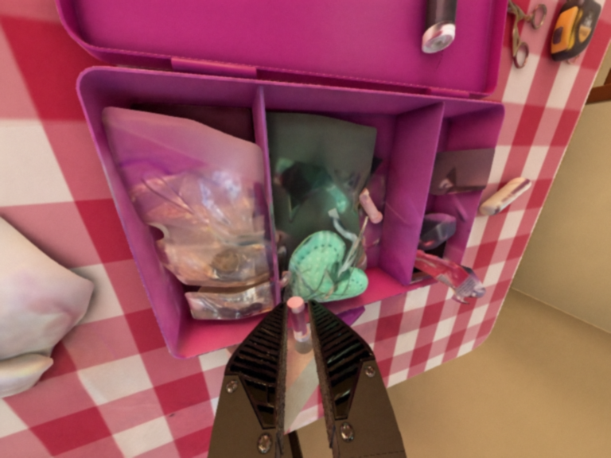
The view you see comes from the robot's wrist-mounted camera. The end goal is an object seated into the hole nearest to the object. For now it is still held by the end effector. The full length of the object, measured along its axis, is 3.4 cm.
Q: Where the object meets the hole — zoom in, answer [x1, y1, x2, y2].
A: [260, 290, 370, 400]
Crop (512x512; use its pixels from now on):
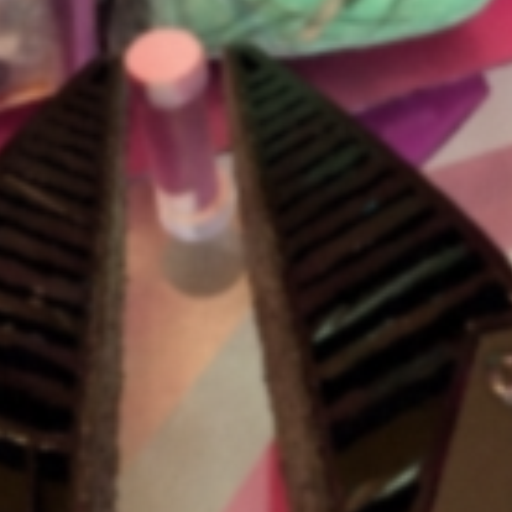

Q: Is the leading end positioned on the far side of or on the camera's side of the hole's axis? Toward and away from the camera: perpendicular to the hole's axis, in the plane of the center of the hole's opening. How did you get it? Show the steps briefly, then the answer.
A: Leading end at [197, 211], hole at [204, 256]
Gap along the axis ≈ 16.4 mm
Pushed straight in, it lands at [207, 279]
Its miss has a component of 22.9 px towards the camera
Scale that way ≈ 5.31 px/mm
Offset = 22.9 / 5.31 = 4.3 mm
Final answer: Camera's side

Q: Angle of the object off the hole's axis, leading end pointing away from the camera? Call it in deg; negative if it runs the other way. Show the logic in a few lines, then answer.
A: If it were straight, the object would be seen about 40° from end-on
It's seen about 41° from end-on
Its back end leans 41 - 40 = 1° away from the camera, so its leading end points towards the camera
Final answer: -1

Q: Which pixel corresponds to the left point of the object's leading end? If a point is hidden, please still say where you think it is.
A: [159, 218]

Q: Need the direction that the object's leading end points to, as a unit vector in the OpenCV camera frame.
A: [0.10, 0.93, 0.36]

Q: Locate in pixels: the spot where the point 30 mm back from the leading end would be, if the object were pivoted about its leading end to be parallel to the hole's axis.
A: [174, 70]

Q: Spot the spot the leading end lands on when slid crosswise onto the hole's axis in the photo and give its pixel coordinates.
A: [193, 189]
